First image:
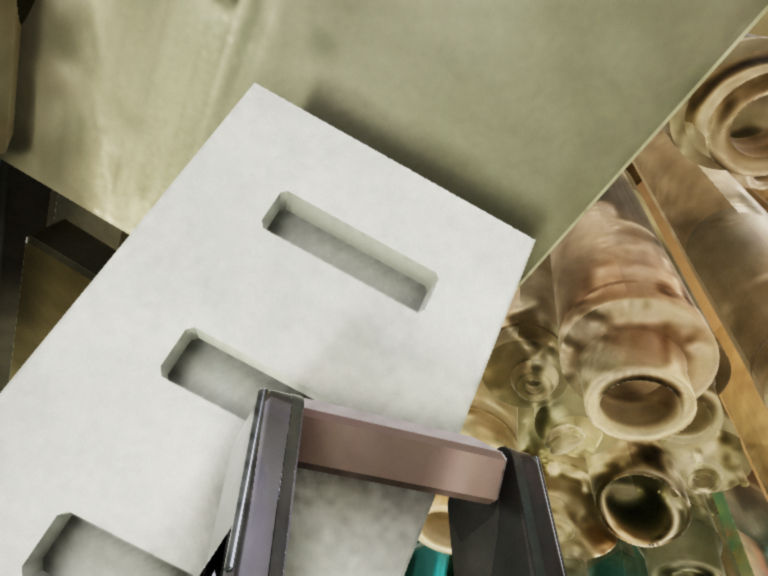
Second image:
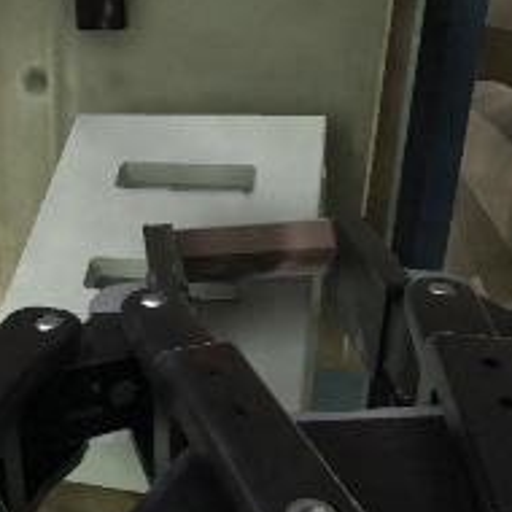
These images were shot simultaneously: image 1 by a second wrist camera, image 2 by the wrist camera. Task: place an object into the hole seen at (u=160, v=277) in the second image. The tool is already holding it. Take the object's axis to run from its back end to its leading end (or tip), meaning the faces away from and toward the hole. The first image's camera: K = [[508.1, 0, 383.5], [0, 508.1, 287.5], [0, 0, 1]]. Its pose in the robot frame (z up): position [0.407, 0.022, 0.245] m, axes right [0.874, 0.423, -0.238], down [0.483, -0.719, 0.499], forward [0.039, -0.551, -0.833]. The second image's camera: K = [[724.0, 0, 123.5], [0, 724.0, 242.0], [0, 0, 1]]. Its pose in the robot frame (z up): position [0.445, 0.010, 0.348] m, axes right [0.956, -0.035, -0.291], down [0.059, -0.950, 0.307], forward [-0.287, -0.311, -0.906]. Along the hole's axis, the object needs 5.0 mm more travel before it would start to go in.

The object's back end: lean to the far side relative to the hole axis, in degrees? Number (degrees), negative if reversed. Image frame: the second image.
-16
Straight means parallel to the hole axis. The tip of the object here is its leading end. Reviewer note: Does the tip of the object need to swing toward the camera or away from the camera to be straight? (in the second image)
The tip needs to swing 16° toward the camera.
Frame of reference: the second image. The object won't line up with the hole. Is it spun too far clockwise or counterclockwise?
It's spun 15° too far counterclockwise.
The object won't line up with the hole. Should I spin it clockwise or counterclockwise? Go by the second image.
Spin it 15° clockwise.
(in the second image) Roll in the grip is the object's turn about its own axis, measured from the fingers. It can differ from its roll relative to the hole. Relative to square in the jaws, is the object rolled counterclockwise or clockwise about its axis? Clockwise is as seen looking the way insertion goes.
counterclockwise
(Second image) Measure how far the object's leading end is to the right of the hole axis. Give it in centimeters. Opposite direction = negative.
2.21
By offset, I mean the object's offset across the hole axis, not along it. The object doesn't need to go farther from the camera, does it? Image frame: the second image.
Yes, it does.
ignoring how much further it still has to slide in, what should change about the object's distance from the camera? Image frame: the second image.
make it farther
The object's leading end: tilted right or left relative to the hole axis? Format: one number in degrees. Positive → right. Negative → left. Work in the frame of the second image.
-7
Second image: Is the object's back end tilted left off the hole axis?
no
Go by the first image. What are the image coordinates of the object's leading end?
(380, 439)
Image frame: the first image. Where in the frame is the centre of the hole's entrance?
(266, 398)
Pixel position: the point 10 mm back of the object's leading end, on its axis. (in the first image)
(398, 454)
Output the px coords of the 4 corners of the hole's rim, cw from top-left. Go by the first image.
(189, 324), (371, 421), (346, 474), (155, 373)
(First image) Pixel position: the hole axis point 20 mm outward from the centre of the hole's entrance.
(269, 380)
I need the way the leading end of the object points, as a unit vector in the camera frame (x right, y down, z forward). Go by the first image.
[-0.30, 0.04, 0.95]
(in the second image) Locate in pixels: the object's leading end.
(248, 263)
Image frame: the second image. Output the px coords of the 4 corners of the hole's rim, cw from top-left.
(91, 256), (241, 265), (236, 300), (81, 288)
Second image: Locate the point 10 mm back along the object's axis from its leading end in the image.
(253, 246)
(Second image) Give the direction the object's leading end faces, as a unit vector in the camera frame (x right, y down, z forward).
[0.03, 0.42, 0.91]
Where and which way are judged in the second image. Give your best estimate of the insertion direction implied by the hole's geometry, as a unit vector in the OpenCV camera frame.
[0.19, 0.64, 0.75]
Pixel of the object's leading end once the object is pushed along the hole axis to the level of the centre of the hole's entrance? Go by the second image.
(249, 276)
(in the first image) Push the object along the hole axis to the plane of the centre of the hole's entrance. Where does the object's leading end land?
(374, 441)
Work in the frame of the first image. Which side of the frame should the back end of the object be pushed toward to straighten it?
Left
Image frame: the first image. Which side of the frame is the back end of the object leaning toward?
Right
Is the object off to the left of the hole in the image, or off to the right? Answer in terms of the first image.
It's off to the right.
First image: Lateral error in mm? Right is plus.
21.1 mm
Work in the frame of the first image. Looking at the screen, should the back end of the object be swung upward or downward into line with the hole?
upward
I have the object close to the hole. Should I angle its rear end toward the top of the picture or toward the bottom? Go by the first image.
Top
